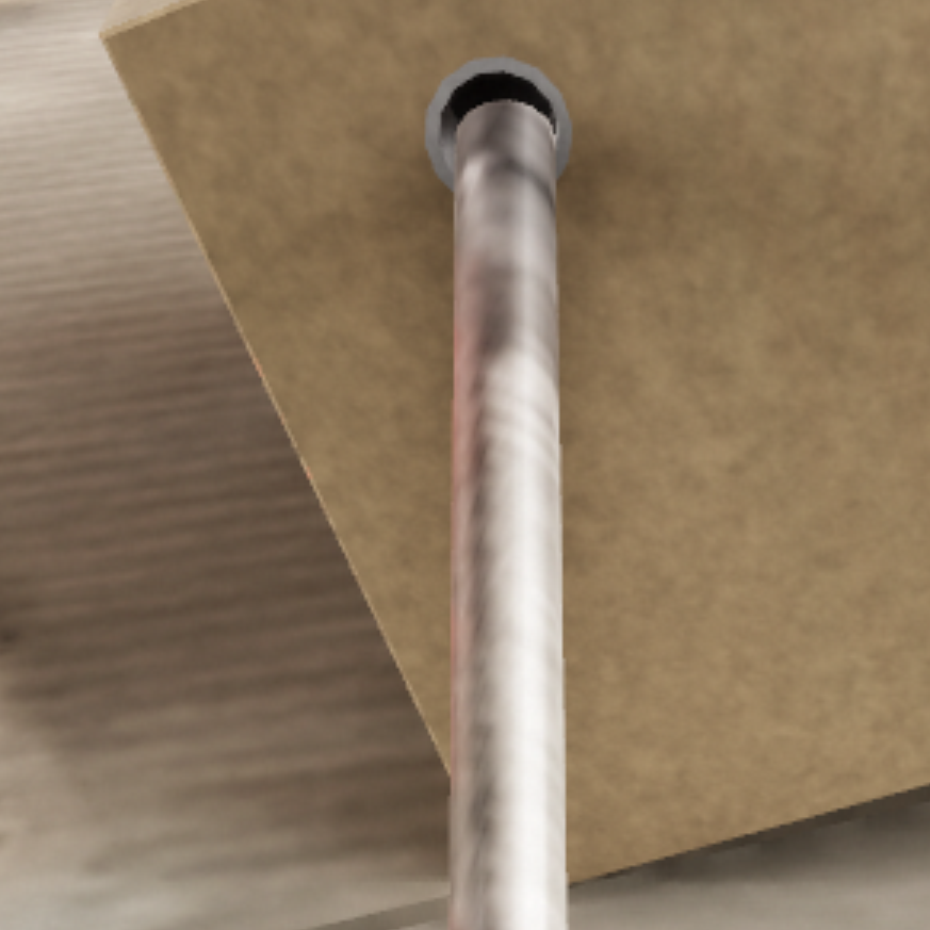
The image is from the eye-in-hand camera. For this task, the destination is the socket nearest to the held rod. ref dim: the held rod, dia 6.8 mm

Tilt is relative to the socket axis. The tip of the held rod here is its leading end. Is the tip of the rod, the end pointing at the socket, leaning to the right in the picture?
No
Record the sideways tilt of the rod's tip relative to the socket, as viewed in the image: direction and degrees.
Left, 2°
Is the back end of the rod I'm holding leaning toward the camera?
No.
